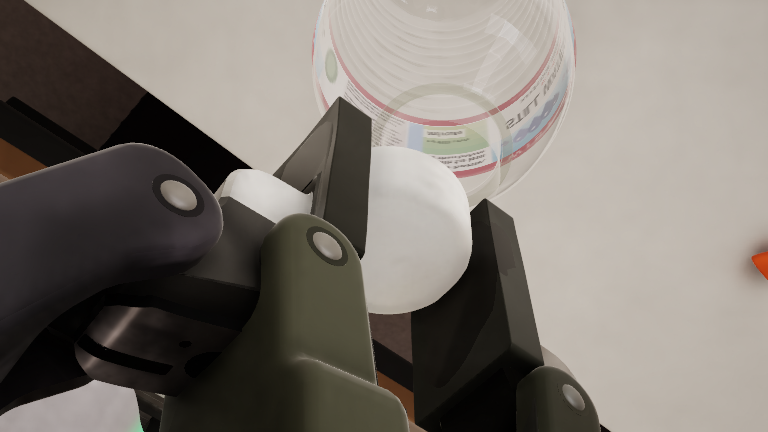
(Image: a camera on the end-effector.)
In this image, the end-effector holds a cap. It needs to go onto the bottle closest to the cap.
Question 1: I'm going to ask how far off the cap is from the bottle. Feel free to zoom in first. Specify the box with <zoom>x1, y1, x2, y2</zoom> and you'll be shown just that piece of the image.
<zoom>190, 0, 540, 350</zoom>
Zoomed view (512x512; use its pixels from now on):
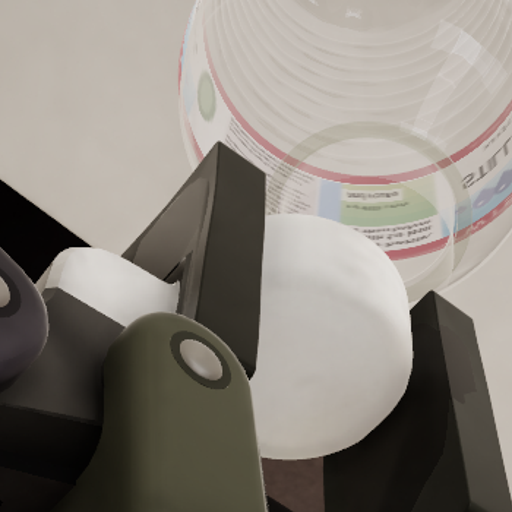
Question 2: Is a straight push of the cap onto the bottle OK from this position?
No. Tilt the cap's tail end 5° to the left and 2° nearer to the camera, pivoting on its leading end. Move the cap 8.2 mm to the right and 3.4 mm nearer to the camera. Then slide it straight on.
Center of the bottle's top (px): (364, 258)
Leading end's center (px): (289, 315)
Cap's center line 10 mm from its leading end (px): (289, 365)
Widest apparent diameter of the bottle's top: 178 px
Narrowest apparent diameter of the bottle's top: 155 px
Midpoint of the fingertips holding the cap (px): (294, 295)
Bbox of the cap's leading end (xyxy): [171, 211, 408, 407]
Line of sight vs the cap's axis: 34°
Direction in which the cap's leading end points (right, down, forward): [0.01, -0.56, 0.83]
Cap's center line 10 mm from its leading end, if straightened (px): (281, 361)
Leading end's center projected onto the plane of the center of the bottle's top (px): (296, 274)
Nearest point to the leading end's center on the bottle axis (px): (361, 298)
